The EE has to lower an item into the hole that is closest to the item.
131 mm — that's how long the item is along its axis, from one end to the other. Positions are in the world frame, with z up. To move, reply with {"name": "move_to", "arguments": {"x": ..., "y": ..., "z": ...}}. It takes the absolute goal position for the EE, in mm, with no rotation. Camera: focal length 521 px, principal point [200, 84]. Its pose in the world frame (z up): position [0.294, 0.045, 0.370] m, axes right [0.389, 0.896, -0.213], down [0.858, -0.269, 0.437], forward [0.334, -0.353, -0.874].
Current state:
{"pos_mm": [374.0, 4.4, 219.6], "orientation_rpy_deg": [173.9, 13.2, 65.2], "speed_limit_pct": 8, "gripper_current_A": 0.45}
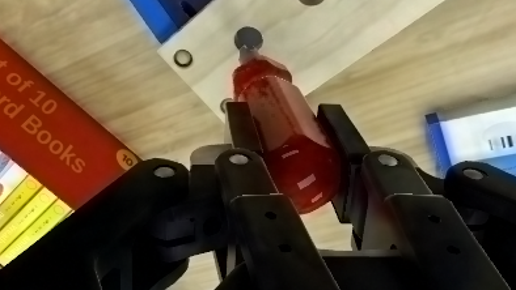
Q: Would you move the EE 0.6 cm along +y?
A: {"name": "move_to", "arguments": {"x": 374.0, "y": 10.4, "z": 219.6}}
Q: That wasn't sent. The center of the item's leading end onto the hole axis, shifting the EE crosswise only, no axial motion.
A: {"name": "move_to", "arguments": {"x": 372.0, "y": 6.0, "z": 219.6}}
